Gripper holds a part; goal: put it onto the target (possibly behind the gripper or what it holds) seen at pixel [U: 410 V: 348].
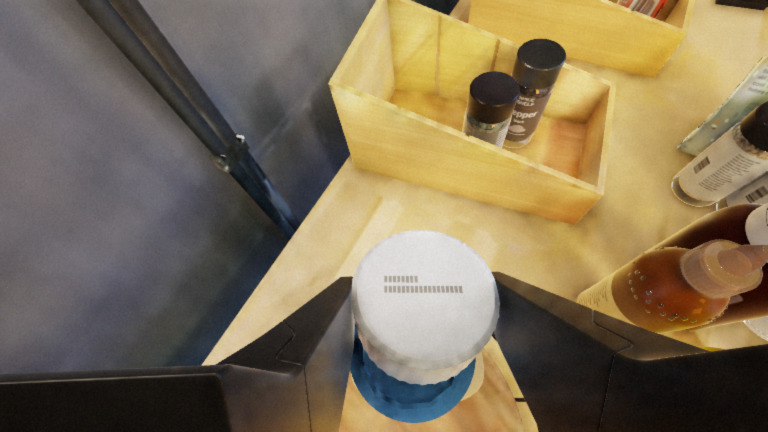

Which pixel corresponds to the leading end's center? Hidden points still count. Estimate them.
(418, 316)
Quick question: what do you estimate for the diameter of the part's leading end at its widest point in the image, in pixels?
128
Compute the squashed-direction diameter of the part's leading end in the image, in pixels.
120
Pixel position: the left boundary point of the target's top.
(357, 349)
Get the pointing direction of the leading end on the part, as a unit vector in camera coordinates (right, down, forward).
[0.00, 0.60, 0.80]
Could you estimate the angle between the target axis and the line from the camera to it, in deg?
5
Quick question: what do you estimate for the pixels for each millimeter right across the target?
3.1
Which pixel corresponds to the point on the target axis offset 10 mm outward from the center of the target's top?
(409, 345)
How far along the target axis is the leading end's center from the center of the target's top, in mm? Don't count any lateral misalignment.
Unclear when looking along the axis: about 0 to 12 mm. A look from the side would help.
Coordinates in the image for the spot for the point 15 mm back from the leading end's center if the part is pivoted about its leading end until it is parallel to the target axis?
(418, 307)
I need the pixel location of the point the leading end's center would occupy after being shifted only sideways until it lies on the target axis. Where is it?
(410, 347)
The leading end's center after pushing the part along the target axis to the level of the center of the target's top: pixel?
(418, 319)
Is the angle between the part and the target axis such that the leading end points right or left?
left
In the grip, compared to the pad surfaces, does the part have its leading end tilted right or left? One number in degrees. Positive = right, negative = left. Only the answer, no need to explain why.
0
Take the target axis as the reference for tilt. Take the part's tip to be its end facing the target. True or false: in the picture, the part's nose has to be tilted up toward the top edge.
True
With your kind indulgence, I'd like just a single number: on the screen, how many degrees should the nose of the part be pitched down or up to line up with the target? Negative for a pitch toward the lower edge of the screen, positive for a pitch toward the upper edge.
+10°
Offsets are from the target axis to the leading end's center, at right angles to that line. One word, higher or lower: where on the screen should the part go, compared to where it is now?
lower
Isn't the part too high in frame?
Yes
